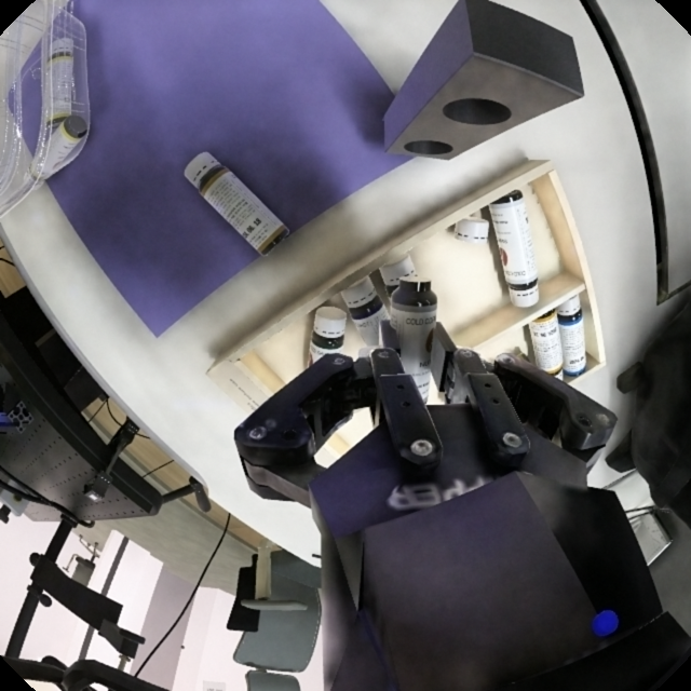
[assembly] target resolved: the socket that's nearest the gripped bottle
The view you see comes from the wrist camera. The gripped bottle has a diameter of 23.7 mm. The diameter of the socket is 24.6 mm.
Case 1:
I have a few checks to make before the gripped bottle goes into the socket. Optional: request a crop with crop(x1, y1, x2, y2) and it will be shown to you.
crop(250, 90, 610, 450)
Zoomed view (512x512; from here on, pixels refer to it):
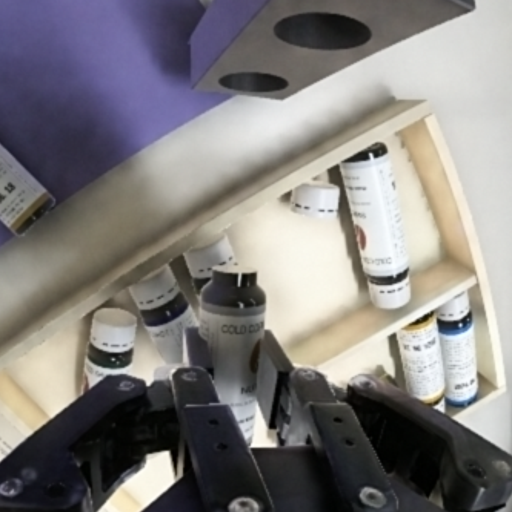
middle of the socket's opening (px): [253, 82]
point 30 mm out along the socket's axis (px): [253, 163]
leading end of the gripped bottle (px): [234, 268]
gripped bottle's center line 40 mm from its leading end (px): [228, 374]
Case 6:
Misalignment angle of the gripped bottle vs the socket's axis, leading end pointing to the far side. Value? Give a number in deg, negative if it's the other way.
-4
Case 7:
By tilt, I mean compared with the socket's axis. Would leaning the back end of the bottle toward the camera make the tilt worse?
No
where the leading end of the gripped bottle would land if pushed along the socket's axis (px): [238, 80]
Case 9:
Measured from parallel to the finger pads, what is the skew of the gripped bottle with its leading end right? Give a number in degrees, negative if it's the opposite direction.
0
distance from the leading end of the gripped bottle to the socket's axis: 6.0 mm
